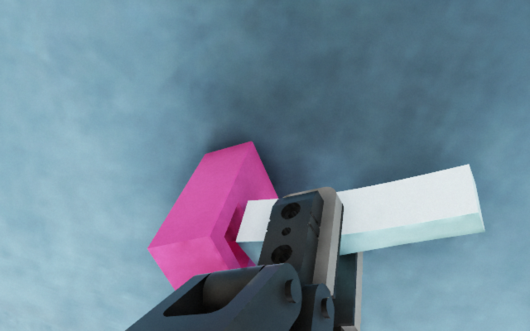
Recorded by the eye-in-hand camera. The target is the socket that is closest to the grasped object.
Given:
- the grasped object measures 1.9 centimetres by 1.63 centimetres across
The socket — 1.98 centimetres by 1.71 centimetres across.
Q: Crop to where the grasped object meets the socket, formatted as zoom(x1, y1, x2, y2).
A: zoom(210, 81, 460, 331)
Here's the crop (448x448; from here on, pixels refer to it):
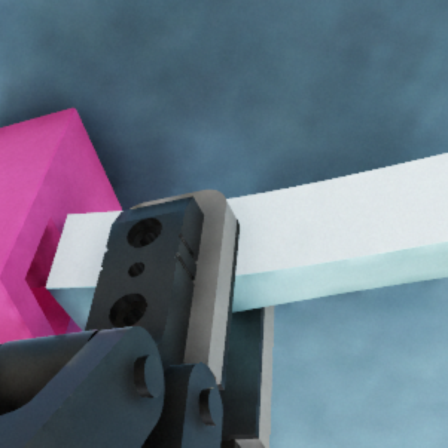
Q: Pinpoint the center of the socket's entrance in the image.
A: (55, 278)
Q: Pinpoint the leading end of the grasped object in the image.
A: (77, 274)
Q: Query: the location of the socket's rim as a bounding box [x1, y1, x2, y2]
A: [24, 215, 82, 345]
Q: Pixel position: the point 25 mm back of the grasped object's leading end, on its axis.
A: (187, 253)
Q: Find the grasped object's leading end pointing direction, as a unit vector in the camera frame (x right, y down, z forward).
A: [-0.86, 0.23, 0.46]
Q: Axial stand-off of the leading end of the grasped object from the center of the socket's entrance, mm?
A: 1.8 mm
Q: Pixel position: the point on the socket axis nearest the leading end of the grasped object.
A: (64, 277)
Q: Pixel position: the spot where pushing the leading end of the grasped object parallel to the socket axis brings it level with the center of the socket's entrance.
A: (69, 275)
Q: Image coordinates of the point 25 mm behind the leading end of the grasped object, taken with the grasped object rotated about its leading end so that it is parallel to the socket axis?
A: (192, 251)
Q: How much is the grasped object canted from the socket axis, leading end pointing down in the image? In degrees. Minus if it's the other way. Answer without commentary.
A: 0
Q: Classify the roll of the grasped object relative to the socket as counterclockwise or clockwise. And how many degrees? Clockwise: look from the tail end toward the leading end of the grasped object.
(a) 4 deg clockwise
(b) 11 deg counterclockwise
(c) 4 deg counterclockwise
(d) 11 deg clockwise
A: b
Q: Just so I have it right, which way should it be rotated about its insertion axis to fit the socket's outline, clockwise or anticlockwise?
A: Clockwise
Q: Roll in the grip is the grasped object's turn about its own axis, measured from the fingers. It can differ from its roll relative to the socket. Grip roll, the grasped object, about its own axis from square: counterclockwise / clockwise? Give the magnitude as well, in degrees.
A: 0 deg
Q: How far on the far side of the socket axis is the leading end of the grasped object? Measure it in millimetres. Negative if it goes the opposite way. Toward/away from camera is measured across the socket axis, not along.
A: 6.5
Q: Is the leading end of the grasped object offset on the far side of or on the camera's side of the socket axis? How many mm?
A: Far side, 6.5 mm
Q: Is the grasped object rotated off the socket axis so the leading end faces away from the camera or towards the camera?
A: Away
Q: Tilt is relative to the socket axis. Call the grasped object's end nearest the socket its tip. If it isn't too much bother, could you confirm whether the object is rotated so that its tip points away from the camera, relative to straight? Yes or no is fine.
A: Yes
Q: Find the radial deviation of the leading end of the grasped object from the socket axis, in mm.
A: 6.5 mm
